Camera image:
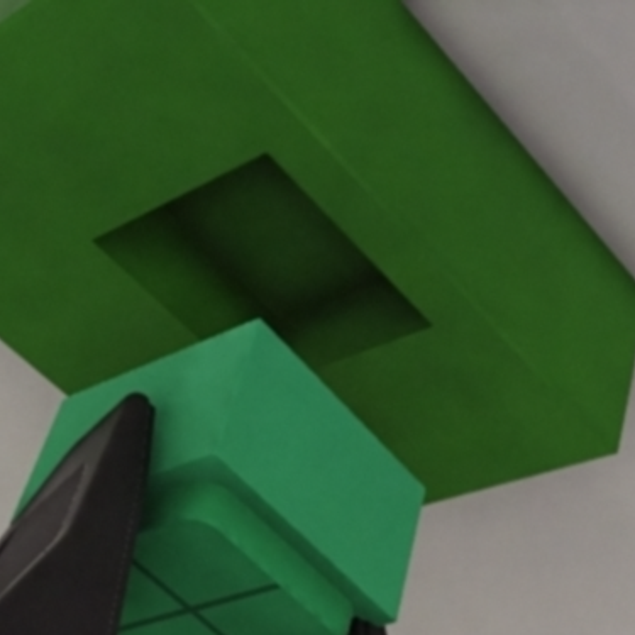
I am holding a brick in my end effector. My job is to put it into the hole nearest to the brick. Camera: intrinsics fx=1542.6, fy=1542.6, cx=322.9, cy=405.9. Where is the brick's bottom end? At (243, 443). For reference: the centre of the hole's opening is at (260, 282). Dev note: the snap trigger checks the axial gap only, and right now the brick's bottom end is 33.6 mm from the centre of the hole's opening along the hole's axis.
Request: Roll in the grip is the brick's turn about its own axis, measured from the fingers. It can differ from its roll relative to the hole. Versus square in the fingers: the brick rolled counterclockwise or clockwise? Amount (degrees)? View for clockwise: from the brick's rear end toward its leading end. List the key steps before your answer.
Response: Across its leading end, its midline runs from (155, 359) to (323, 519)
Square in the fingers, that would run from (140, 367) to (338, 513)
So it's rolled about 9° clockwise
Final answer: Clockwise, 9 degrees
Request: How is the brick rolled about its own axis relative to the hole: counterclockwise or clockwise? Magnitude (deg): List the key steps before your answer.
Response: Across its leading end, its midline runs from (155, 359) to (323, 519)
Matched to the hole, that would run from (151, 361) to (327, 518)
So it's rolled about 3° clockwise
Final answer: Clockwise, 3 degrees
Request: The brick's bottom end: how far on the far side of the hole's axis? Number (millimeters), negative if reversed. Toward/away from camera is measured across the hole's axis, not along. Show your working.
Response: Leading end at (243, 443), hole at (260, 282)
Gap along the axis ≈ 33.6 mm
Pushed straight in, it lands at (318, 246)
Its miss has a component of 54.8 px closer to the camera
Scale that way ≈ 4.86 px/mm
Offset = 54.8 / 4.86 = 11.3 mm
Final answer: -11.3
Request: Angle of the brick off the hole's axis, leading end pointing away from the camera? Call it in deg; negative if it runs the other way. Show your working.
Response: Leading end at (243, 443)
20 mm back along its center line: (199, 579)
If it were straight, that would be at (190, 582)
The difference has a component of 5.1 px closer to the camera
At about 4.36 px/mm, that's 5.1 / 4.36 = 1.2 mm
Its rear end leans asin(1.2 / 20) = 3° that way, so its leading end points farther from the camera
Final answer: +3
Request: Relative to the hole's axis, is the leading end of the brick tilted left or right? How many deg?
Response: Left, 2 degrees
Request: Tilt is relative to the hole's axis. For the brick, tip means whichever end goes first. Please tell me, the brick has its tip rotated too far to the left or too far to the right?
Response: Too far to the left.
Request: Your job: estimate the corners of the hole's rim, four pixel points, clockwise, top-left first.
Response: (91, 240), (266, 151), (433, 326), (255, 391)
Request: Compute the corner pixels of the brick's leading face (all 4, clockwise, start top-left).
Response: (61, 398), (260, 317), (426, 488), (229, 548)
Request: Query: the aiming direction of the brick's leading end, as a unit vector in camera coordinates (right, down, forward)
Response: [0.21, -0.74, 0.64]
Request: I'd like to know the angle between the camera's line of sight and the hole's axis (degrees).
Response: 50 degrees
